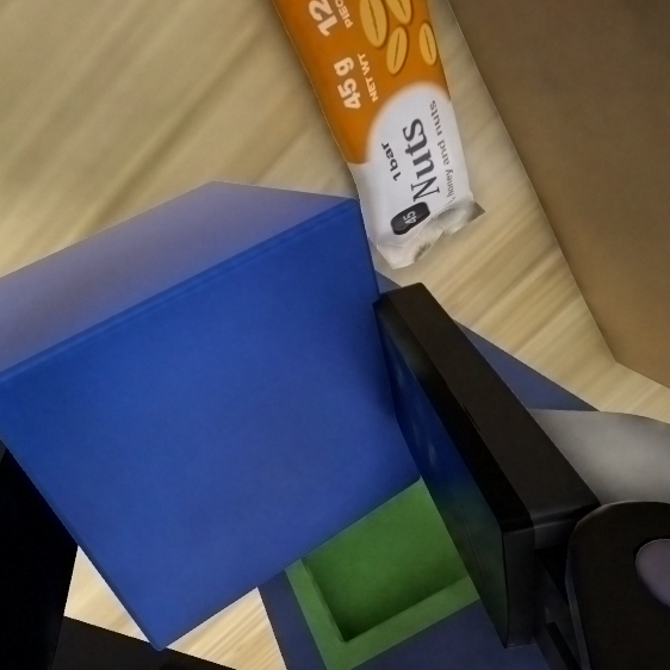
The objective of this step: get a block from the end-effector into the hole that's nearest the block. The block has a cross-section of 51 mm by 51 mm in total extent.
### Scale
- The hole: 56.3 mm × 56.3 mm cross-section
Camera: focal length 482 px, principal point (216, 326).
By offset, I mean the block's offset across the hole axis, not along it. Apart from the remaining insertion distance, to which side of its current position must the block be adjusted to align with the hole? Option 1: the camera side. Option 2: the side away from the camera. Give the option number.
2
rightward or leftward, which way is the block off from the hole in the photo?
leftward
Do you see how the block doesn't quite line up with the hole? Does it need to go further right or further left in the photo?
It needs to go further right.
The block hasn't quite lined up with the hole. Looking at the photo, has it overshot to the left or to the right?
It has overshot to the left.
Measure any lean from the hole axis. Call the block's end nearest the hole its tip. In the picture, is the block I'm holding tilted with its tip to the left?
Yes
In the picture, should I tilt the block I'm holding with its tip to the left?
No
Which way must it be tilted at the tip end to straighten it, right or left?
right
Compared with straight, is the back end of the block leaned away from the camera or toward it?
Away from the camera
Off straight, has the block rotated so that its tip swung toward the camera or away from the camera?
Toward the camera
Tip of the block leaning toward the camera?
Yes
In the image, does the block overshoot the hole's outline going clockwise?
No.
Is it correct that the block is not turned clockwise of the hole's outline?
Yes
